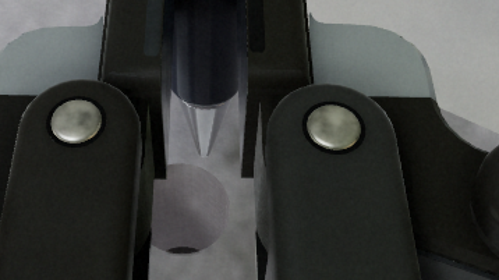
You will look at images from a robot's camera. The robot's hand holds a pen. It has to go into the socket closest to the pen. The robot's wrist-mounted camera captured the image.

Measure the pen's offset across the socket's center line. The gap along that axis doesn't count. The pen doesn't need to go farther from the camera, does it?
No, it doesn't.

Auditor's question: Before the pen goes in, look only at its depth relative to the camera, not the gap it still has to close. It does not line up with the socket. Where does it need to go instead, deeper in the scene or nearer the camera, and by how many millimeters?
Nearer the camera, 7 mm

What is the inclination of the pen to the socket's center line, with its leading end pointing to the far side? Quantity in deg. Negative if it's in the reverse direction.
-8
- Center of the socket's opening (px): (180,207)
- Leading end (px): (204,153)
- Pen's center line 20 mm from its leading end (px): (204,80)
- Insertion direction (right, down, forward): [0.06, 0.63, 0.77]
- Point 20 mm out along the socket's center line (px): (178,153)
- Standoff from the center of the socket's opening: 8 mm
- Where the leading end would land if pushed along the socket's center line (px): (203,175)
